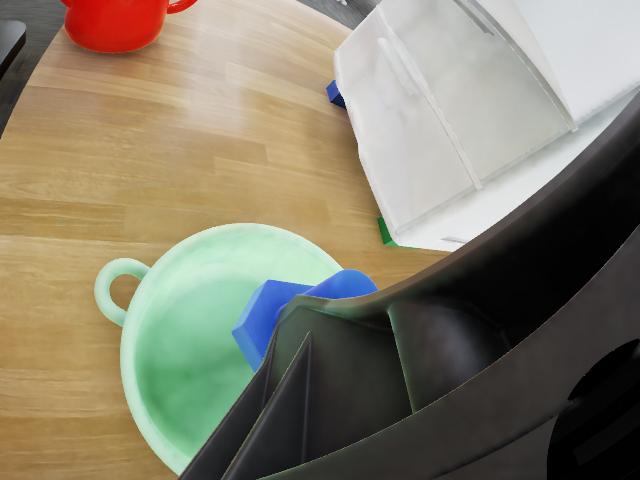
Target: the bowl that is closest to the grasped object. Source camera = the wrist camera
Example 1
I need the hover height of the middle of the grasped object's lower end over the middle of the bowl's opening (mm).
18.3 mm
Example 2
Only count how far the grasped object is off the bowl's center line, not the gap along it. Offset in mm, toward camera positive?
5.1 mm
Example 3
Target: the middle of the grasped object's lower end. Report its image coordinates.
[281, 335]
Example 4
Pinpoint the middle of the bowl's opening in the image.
[277, 360]
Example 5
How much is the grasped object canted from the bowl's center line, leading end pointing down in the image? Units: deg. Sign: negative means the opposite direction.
4
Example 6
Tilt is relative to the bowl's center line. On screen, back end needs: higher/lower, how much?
Lower, 4°
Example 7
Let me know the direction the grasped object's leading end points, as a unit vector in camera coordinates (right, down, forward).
[-0.57, 0.45, 0.69]
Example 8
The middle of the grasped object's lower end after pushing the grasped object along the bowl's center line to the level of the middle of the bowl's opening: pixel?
[263, 341]
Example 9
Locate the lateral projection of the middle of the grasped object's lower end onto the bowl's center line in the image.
[296, 356]
